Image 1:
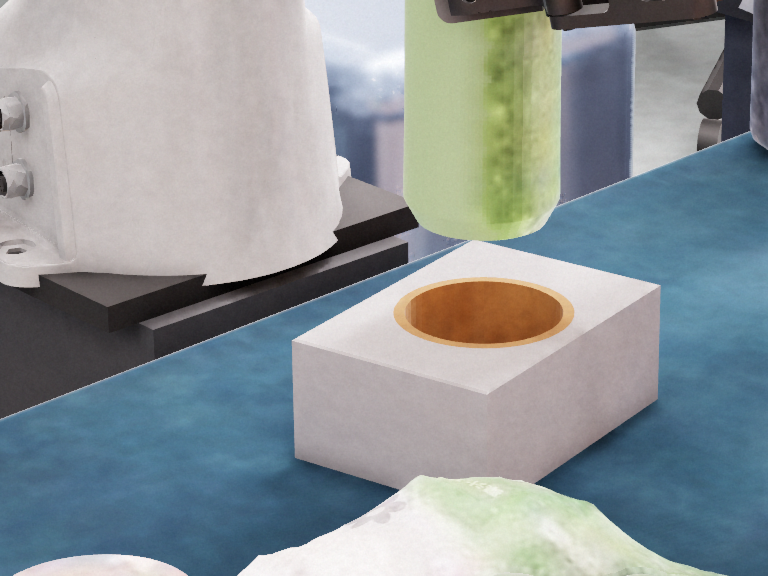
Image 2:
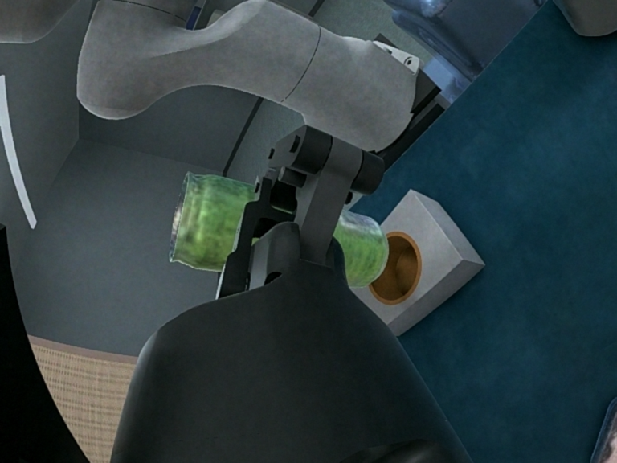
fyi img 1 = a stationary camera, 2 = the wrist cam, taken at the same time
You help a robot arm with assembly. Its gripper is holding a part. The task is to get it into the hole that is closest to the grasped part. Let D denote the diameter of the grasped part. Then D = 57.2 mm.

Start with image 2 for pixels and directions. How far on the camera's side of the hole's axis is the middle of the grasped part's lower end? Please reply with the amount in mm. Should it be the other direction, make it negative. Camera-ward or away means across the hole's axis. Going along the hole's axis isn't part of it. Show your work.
Image 2: leading end at (367, 253), hole at (391, 267)
Image 1: leading end at (481, 217), hole at (484, 311)
Let g be the gap along the axis, d the offset away from image 2's camera, and s the offset downward in image 2
s ≈ -8.6 mm
In image 2 it looks 21.9 mm out along the axis: 0.66 g + 0.75 d + 0.02 s = 21.9
In image 1 it looks 34.4 mm out along the axis: 0.92 g - 0.07 d - 0.39 s = 34.4
Solving: g = 33.7 mm, d = -0.3 mm
Answer: 0.3
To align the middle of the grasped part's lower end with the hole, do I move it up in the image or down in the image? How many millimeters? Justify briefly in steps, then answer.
Leading end at (367, 253), hole at (391, 267)
Gap along the axis ≈ 33.7 mm
Pushed straight in, it lands at (393, 258)
Its miss has a component of 9.5 px up in the image
Scale that way ≈ 1.11 px/mm
Offset = 9.5 / 1.11 = 8.6 mm
Answer: Down, 8.6 mm
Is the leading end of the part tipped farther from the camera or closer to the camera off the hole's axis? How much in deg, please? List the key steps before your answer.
Leading end at (367, 253)
50 mm back along its center line: (316, 243)
If it were straight, that would be at (316, 243)
The difference has a component of 0.5 px closer to the camera
At about 0.75 px/mm, that's 0.5 / 0.75 = 0.7 mm
Its back end leans asin(0.7 / 50) = 1° that way, so its leading end points farther from the camera
Answer: Farther, 1 deg
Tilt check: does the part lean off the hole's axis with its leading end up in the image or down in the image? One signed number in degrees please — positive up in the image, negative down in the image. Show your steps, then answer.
Leading end at (367, 253)
50 mm back along its center line: (316, 243)
If it were straight, that would be at (316, 243)
The difference has a component of 0.0 px down in the image
At about 1.4 px/mm, that's 0.0 / 1.4 = 0.0 mm
Its back end leans asin(0.0 / 50) = 0° that way
Answer: 0
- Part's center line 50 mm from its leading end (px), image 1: (483, 88)
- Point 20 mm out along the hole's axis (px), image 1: (484, 261)
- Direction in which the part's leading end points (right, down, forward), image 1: [0.00, 0.92, 0.38]
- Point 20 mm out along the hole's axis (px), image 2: (376, 265)
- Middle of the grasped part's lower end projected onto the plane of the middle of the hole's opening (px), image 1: (481, 302)
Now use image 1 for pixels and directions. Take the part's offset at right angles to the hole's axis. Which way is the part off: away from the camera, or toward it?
away
